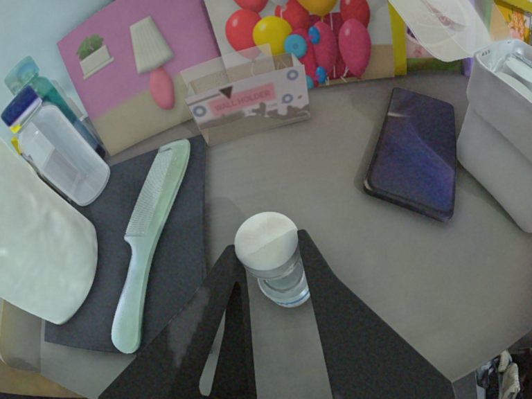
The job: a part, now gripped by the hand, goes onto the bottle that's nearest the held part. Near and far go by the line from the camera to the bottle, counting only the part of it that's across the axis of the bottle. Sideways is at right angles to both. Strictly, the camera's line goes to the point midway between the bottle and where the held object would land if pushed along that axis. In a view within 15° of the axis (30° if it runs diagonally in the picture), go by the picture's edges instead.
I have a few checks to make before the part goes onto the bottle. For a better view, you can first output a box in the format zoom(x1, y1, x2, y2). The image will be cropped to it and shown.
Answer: zoom(210, 190, 330, 310)
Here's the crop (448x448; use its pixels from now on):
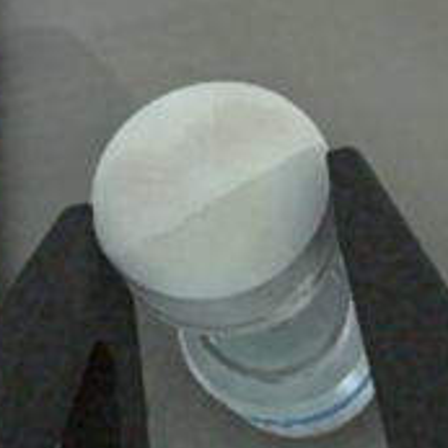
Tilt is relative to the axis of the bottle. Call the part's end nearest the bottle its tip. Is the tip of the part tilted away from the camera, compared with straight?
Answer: No
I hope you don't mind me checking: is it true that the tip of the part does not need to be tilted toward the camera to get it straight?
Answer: Yes
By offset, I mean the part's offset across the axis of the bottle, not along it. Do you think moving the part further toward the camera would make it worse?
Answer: No
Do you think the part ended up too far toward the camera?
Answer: No
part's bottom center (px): [229, 227]
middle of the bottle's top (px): [269, 301]
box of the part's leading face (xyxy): [119, 127, 345, 337]
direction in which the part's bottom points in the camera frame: [0.22, 0.58, 0.79]
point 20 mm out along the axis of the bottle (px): [243, 255]
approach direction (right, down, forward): [0.21, 0.52, 0.83]
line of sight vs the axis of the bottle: 17°
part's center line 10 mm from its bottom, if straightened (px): [212, 196]
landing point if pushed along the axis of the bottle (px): [249, 262]
